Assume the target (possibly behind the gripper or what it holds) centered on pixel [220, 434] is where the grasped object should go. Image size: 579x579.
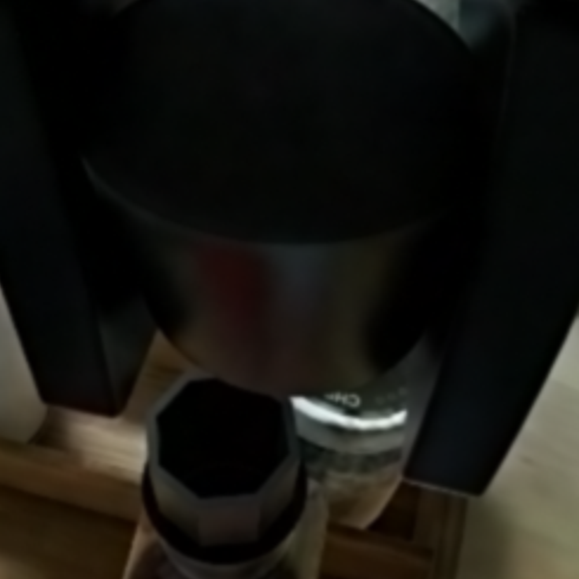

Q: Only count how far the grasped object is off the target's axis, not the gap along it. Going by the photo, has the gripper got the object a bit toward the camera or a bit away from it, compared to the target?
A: A bit toward the camera, 1.3 mm.
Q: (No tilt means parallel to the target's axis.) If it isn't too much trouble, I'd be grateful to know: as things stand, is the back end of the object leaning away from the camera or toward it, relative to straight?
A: Toward
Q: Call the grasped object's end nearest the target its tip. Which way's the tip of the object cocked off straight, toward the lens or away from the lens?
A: Away
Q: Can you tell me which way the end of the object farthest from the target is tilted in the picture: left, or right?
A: Left
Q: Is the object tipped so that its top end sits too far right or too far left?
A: left
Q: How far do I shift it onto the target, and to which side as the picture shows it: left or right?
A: 7.1 mm to the left
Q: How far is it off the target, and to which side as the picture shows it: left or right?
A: 7.1 mm to the right
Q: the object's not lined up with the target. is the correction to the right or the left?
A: to the left
